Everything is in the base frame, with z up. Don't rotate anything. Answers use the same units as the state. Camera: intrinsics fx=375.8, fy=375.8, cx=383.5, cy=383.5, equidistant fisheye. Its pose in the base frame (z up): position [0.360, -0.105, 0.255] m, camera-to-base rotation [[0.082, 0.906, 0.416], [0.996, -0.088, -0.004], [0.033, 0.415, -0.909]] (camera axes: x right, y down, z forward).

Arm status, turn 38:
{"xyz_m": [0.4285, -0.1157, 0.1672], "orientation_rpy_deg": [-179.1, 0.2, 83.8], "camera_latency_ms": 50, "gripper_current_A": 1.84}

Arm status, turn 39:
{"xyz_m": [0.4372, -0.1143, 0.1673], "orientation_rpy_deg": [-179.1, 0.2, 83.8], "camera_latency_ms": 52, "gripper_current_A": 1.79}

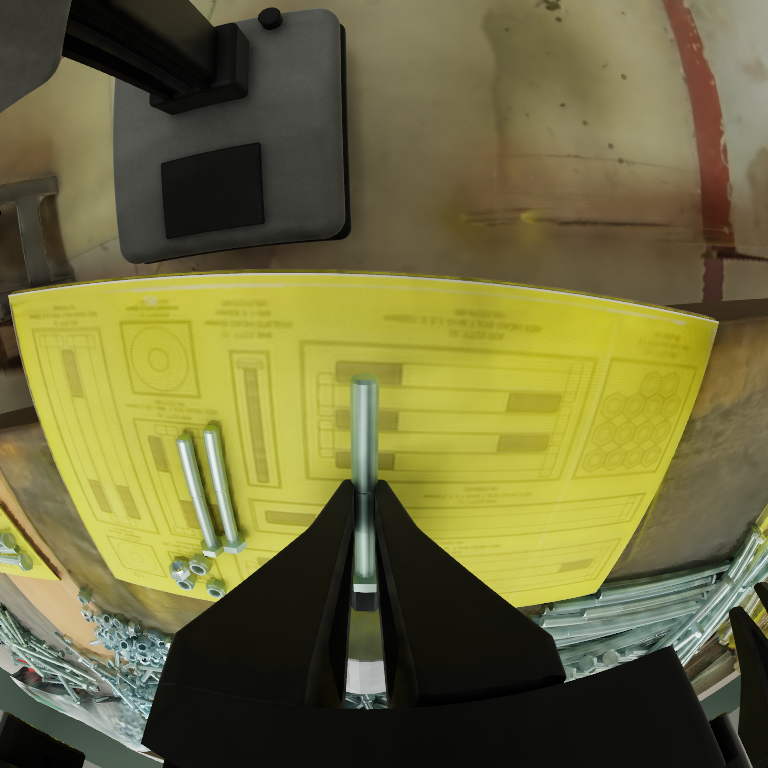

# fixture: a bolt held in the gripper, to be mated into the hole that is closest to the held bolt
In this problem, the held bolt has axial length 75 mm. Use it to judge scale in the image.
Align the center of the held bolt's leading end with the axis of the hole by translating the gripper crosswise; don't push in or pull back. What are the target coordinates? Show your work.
Now at [0.4372, -0.1143, 0.1673]
Move by [0.0000, 0.0001, -0.0054]
x: 0.4372 + 0.0000 = 0.4372
y: -0.1143 + 0.0001 = -0.1142
z: 0.1673 - 0.0054 = 0.1619
Answer: [0.4372, -0.1142, 0.1619]
